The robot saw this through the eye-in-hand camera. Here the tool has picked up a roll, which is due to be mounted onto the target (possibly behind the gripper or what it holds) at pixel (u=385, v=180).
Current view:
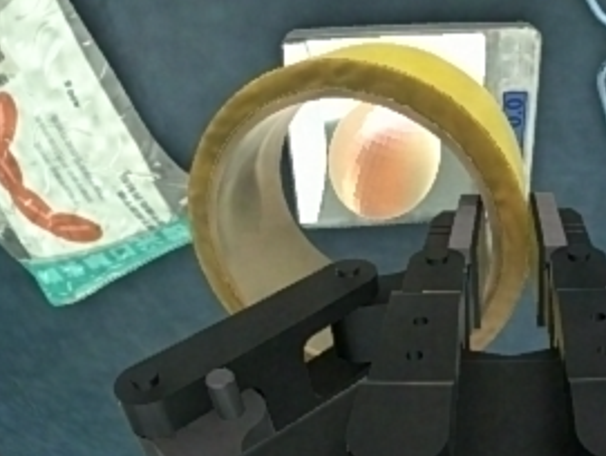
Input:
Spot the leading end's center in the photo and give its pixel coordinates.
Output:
(383, 182)
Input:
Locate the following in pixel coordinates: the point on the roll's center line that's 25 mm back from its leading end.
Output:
(367, 207)
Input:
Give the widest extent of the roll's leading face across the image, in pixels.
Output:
275
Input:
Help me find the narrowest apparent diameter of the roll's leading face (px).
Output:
253
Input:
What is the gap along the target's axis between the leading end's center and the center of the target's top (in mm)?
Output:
22.8
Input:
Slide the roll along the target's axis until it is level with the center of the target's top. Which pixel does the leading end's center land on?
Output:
(382, 155)
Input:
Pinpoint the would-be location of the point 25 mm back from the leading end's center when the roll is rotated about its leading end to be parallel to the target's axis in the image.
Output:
(384, 218)
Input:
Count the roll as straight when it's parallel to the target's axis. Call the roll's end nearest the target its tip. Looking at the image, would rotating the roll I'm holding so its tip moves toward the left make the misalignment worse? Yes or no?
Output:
No
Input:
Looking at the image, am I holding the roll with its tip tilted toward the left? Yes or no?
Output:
No
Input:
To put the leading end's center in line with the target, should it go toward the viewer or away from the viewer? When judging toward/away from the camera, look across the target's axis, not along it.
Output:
away
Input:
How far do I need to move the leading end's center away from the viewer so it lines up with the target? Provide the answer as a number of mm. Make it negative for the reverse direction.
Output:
+11.1
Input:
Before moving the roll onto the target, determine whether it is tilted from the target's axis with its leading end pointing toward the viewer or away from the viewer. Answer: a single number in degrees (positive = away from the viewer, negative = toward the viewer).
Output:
+9
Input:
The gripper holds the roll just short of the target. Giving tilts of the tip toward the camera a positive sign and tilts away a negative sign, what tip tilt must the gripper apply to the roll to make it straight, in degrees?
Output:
+9°
